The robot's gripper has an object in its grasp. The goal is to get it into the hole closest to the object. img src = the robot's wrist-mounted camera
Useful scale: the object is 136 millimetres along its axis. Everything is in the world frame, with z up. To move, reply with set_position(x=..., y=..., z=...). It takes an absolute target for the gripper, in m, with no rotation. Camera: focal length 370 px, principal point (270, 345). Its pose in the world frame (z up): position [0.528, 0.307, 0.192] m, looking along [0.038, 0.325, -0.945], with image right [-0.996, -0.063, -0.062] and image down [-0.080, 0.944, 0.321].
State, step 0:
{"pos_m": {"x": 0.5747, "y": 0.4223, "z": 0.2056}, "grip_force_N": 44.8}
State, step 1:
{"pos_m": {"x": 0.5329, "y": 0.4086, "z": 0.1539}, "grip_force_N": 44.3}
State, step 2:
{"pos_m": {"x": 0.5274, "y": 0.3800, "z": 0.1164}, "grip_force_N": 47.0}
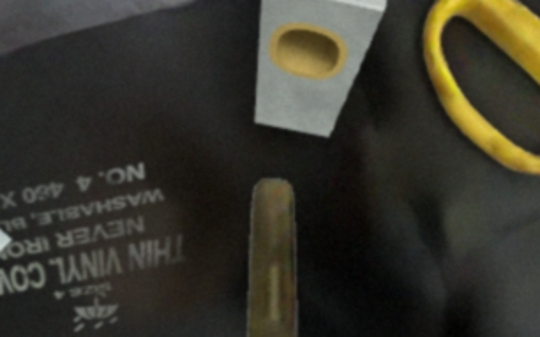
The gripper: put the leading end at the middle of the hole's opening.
set_position(x=0.5203, y=0.3478, z=0.1181)
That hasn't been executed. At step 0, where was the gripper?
{"x": 0.5747, "y": 0.4223, "z": 0.2056}
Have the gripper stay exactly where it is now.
set_position(x=0.5274, y=0.3800, z=0.1164)
